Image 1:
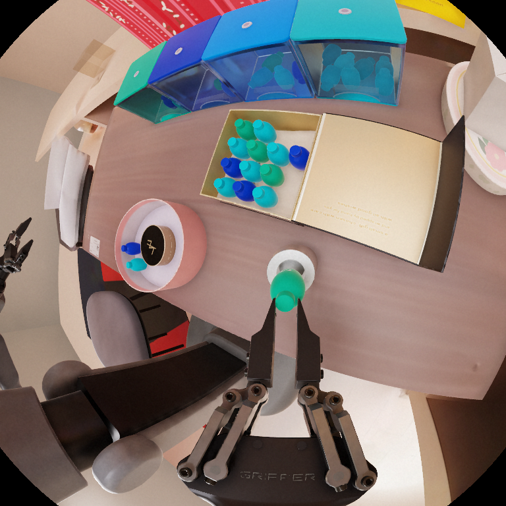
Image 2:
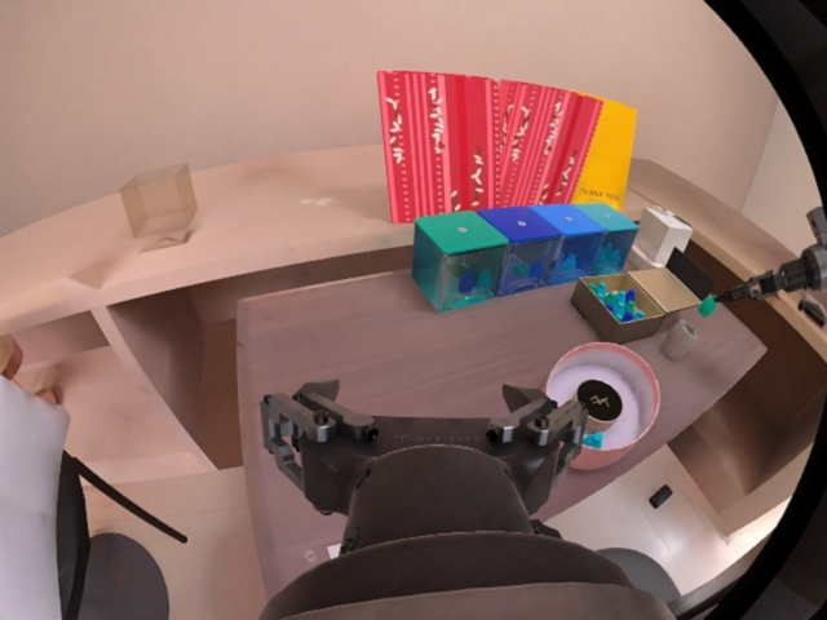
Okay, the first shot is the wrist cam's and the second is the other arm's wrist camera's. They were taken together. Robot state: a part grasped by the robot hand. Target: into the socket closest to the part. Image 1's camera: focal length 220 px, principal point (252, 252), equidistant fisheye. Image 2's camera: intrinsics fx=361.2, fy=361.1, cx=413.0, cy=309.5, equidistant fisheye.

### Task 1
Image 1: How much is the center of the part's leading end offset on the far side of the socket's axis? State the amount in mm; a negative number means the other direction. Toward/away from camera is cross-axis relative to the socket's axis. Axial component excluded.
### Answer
-4.8
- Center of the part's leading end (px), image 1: (289, 281)
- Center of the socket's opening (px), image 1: (290, 273)
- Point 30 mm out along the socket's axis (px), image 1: (288, 283)
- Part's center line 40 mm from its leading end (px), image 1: (284, 303)
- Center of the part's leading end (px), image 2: (701, 313)
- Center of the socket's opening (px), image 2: (689, 329)
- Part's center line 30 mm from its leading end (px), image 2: (712, 301)
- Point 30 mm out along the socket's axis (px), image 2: (700, 317)
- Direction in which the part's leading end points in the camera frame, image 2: [-0.36, 0.65, 0.67]
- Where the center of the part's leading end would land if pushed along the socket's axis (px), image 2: (687, 327)
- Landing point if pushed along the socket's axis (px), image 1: (291, 269)
